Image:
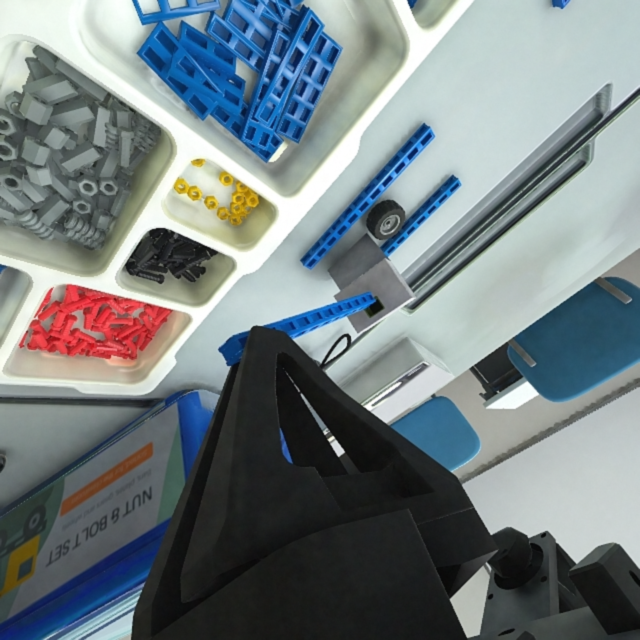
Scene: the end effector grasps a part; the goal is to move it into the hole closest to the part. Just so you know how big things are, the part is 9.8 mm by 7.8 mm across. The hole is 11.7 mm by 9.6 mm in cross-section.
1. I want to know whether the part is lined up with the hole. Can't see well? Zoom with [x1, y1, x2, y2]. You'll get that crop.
[300, 230, 400, 330]
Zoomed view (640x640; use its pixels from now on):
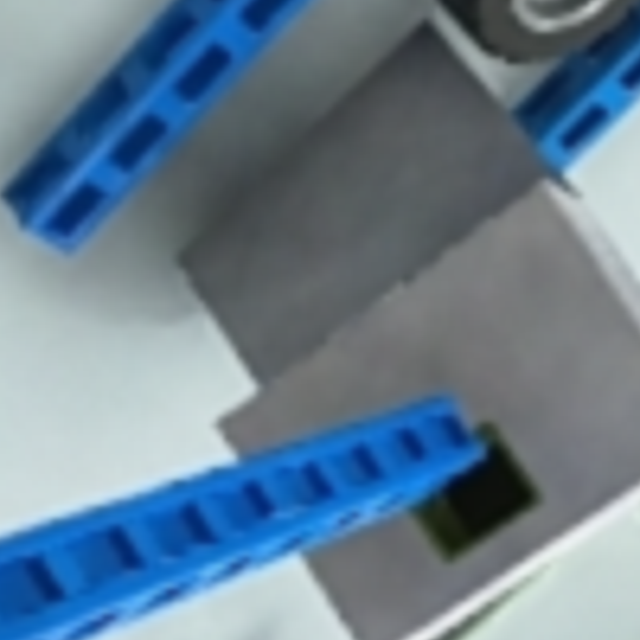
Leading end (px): [433, 447]
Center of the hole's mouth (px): [468, 492]
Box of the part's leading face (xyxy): [379, 391, 488, 501]
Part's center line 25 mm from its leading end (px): [337, 483]
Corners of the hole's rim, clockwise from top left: [403, 486], [486, 428], [534, 499], [449, 556]
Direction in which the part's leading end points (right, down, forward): [0.50, -0.19, 0.84]
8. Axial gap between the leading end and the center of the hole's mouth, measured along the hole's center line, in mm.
Can't tell exactly from nearly end-on: probably 0 to 20 mm. A side view would settle it.
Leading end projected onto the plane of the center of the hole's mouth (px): [459, 446]
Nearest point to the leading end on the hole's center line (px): [442, 496]
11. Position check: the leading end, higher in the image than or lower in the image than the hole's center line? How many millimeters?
Higher, 5.3 mm
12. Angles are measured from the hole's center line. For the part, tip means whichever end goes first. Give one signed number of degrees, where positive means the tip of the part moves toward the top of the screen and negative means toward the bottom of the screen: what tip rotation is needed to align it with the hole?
-7
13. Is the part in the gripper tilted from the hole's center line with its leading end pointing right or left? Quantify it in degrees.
Right, 7 degrees
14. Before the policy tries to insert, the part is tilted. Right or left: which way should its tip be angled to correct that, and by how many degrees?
Left, 7 degrees
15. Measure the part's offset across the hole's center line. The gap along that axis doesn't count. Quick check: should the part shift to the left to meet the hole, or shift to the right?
It should shift to the right.
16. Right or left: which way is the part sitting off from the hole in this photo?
left
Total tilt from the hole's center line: 10 degrees
